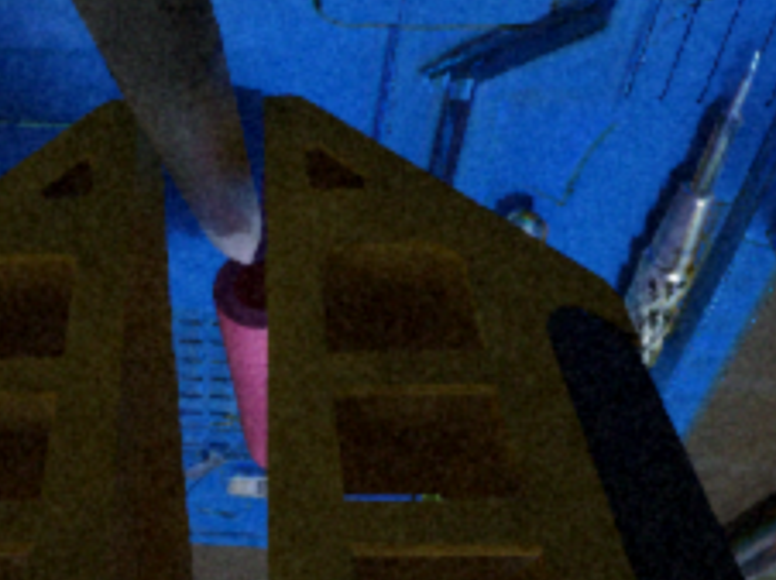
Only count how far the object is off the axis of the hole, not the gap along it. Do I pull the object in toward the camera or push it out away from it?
Pull it in toward the camera, 4.7 mm.

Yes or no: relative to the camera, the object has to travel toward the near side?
Yes

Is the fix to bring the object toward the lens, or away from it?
Toward the lens, 4.7 mm.

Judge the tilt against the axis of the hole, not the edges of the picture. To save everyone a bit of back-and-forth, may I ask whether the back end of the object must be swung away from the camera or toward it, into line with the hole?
Away

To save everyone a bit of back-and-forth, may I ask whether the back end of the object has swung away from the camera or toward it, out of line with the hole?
Toward

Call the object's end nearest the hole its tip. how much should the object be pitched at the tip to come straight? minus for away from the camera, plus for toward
+32°

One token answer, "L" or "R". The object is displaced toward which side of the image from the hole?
L

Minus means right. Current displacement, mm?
2.0 mm
